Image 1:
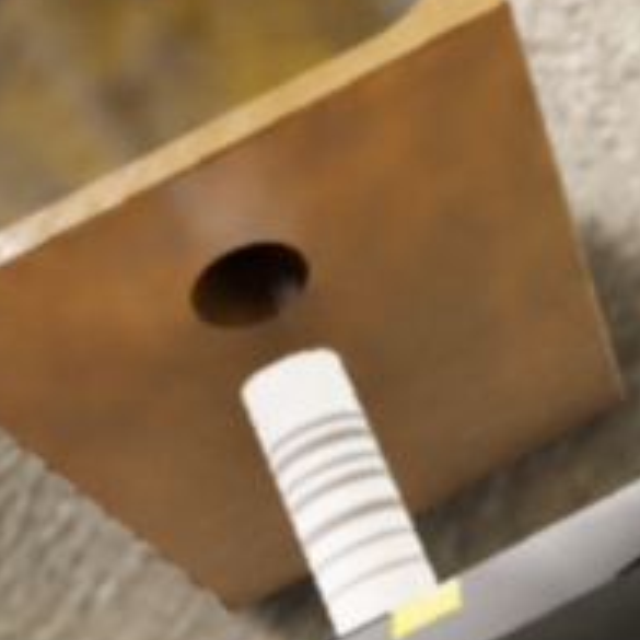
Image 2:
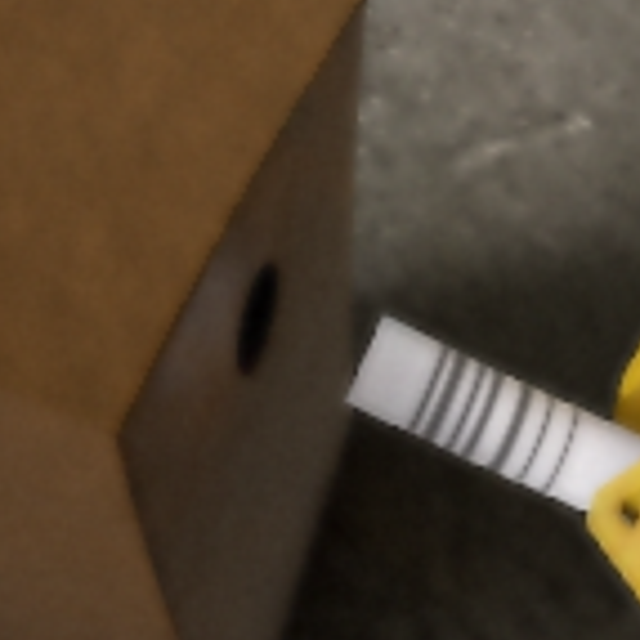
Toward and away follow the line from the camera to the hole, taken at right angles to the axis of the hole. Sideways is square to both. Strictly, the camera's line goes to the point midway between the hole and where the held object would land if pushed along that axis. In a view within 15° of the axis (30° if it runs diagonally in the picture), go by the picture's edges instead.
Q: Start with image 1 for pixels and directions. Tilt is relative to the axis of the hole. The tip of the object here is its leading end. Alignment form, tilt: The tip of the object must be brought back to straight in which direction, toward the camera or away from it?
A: The tip must be brought back 14° away from the camera.

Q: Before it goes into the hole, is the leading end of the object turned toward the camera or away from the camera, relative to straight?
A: toward
